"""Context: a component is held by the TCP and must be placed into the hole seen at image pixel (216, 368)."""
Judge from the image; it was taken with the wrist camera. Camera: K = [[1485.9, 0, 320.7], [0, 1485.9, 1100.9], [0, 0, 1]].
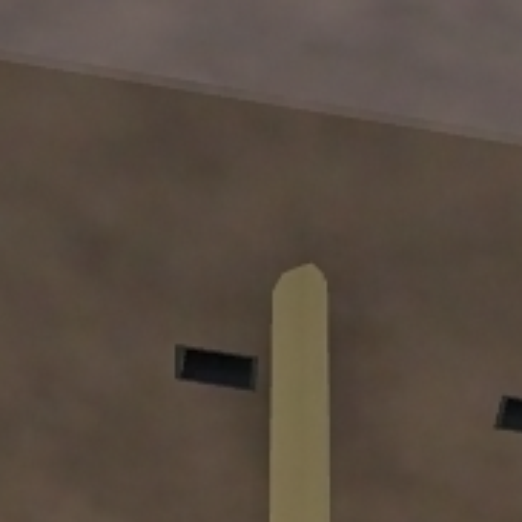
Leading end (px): [299, 273]
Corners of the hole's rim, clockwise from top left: [181, 347], [252, 358], [250, 388], [180, 377]
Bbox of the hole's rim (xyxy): [180, 347, 252, 388]
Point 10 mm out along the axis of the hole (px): [205, 428]
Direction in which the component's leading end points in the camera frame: [-0.01, -0.91, 0.42]
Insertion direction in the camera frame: [0.09, -0.90, 0.44]
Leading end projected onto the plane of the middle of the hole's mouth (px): [307, 220]
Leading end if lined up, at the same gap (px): [206, 419]
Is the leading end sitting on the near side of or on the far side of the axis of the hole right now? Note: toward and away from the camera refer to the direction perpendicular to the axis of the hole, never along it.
Near side
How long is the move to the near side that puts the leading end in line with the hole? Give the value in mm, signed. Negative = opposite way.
-20.2
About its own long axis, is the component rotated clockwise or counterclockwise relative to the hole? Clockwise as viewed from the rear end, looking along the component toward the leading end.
Counterclockwise
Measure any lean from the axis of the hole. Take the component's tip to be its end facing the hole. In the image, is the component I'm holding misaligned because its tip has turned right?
No
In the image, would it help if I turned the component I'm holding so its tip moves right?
Yes
